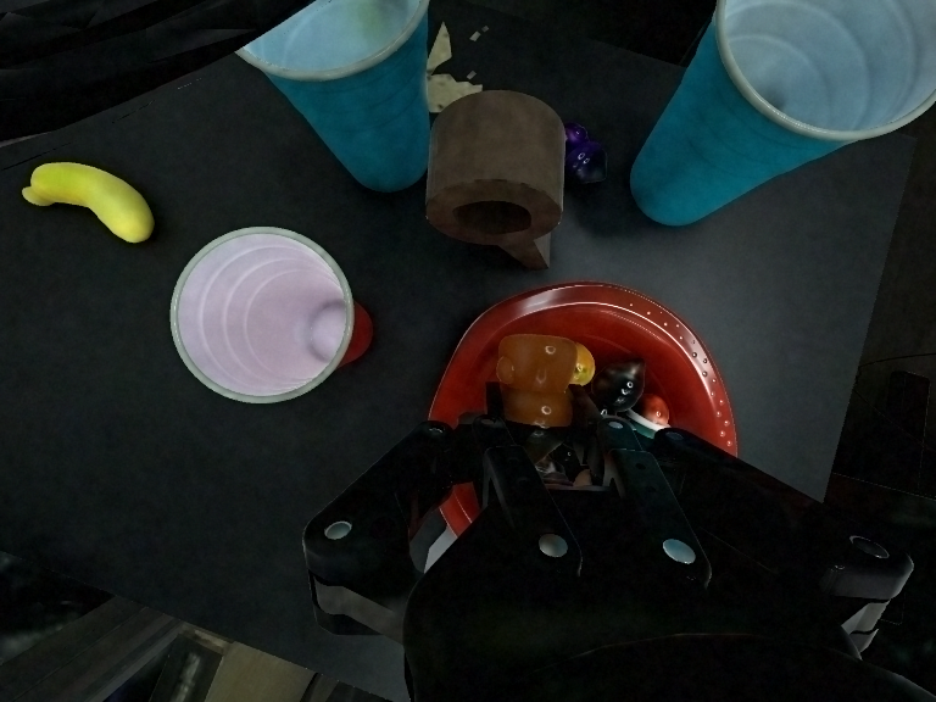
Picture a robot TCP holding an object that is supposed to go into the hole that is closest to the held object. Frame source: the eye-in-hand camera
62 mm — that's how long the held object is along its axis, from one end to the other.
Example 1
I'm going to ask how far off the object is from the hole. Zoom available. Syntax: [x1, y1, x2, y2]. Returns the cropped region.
[360, 150, 810, 600]
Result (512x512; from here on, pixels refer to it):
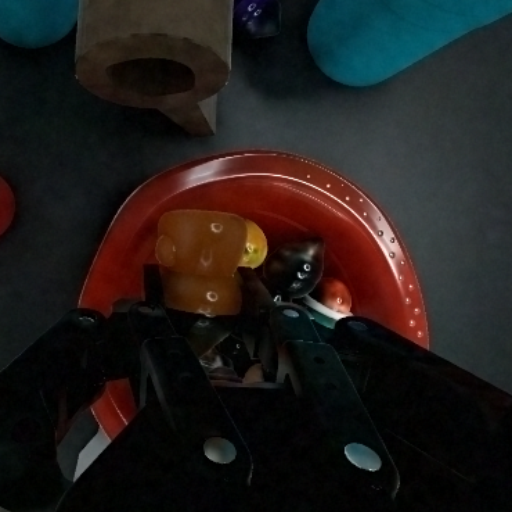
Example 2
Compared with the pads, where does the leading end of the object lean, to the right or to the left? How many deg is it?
2.1° right
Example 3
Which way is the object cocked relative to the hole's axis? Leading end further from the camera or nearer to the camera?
nearer
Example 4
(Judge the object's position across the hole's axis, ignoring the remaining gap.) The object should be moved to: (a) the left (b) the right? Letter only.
a
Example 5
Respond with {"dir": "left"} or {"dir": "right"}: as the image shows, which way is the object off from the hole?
{"dir": "right"}
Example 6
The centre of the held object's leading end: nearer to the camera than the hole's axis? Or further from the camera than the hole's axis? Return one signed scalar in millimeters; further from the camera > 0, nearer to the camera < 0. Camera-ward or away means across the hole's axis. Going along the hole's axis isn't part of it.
-1.1
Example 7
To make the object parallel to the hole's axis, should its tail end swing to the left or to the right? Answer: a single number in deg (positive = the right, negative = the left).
0.5
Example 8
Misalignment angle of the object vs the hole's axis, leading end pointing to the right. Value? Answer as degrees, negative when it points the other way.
0.5
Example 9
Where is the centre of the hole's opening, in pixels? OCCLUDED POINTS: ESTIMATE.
[151, 79]
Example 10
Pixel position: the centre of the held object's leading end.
[201, 211]
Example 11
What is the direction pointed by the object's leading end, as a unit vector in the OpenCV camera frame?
[0.06, -1.00, 0.03]
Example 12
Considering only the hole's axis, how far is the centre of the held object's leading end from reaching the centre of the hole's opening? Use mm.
58.0 mm
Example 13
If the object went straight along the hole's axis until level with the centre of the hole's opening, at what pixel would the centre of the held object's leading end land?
[207, 78]
